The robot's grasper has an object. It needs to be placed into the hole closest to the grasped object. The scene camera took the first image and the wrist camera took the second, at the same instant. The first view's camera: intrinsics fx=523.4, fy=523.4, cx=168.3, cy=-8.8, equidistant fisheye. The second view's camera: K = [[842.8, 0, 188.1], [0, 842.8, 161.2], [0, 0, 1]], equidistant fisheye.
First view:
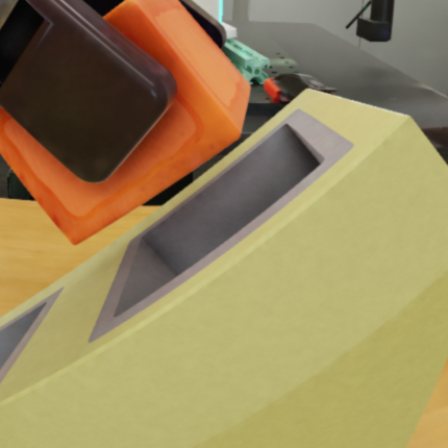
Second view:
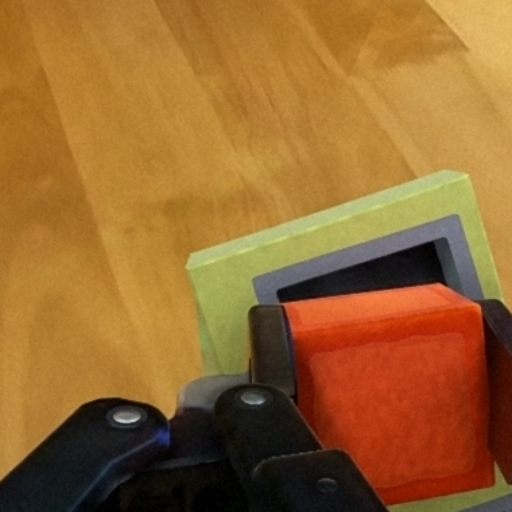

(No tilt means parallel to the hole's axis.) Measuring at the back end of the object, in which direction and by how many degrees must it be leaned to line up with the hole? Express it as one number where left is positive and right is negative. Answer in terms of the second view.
+2°

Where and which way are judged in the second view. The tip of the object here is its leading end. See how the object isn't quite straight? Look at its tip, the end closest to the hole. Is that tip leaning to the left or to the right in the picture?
Left

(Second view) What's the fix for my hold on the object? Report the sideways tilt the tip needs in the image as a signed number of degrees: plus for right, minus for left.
2°

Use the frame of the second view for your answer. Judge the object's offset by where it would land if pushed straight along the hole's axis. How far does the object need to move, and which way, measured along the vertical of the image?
3.7 mm toward the top

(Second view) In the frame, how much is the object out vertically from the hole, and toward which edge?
3.7 mm, toward the bottom edge

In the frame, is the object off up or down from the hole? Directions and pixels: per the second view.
down

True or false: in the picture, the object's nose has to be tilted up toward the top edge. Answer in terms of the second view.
True

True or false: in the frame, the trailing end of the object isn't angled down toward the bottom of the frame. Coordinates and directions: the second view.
True

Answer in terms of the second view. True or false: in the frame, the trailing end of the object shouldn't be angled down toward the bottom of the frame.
False

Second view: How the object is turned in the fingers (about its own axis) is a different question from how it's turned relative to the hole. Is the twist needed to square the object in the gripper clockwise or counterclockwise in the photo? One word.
clockwise

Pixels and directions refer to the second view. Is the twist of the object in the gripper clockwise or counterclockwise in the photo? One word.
counterclockwise

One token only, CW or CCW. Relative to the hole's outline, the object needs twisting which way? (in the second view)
CCW

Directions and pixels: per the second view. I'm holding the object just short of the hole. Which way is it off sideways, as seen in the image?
Left.
